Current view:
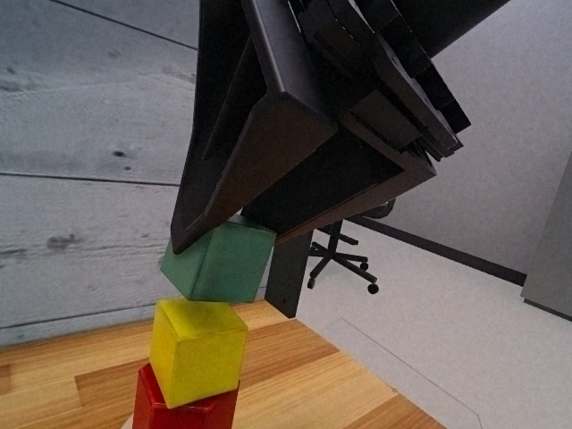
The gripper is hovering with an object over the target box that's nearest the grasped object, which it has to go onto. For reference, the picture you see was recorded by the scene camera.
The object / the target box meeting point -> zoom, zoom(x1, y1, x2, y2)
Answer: zoom(100, 160, 320, 380)
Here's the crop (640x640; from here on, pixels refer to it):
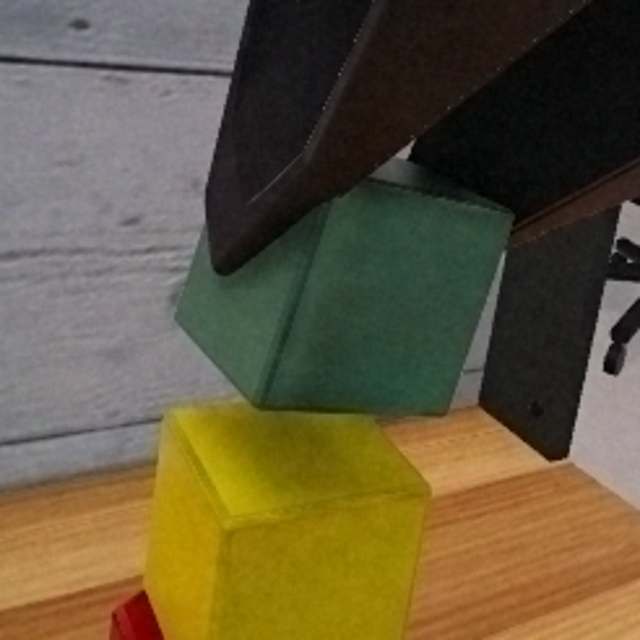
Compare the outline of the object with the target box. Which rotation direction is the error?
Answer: Counterclockwise
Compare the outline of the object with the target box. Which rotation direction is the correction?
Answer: Clockwise
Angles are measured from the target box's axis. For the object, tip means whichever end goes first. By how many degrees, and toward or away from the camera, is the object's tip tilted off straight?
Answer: 6.9 degrees, toward the camera.
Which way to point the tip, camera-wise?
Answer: Away from the camera.
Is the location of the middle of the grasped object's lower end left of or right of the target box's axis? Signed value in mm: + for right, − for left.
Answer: -0.1
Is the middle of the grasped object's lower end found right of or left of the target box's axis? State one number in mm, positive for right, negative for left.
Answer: -0.1
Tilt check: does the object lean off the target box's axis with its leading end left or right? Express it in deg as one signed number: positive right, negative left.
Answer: -9.6
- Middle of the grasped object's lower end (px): (308, 371)
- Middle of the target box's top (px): (297, 445)
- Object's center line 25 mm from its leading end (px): (365, 198)
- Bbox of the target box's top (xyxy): [164, 387, 436, 522]
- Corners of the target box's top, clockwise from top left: (164, 406), (351, 387), (436, 485), (225, 522)
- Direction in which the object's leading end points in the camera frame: [-0.32, 0.94, 0.05]
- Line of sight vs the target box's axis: 60.5 degrees
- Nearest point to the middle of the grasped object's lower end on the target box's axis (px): (308, 370)
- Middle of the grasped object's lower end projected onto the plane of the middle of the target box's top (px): (296, 446)
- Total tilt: 11.8 degrees
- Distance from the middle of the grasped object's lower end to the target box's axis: 0.3 mm
